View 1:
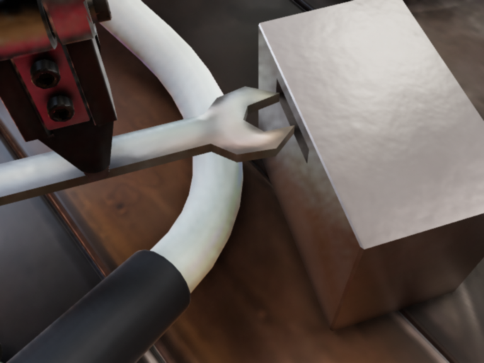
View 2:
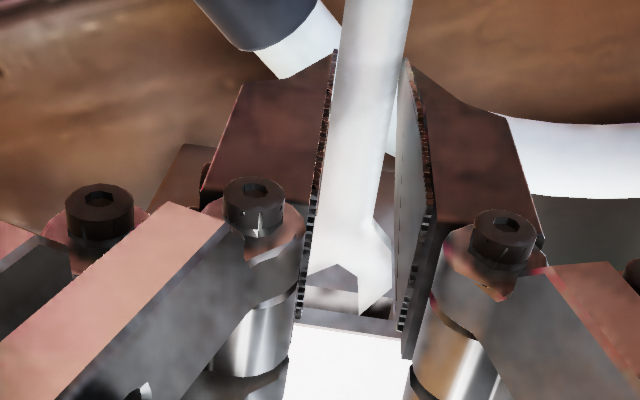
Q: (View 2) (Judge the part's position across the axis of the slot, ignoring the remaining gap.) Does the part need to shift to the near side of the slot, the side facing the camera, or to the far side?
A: far
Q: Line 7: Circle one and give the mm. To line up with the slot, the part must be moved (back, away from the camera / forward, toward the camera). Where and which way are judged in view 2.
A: Back, away from the camera, 4 mm
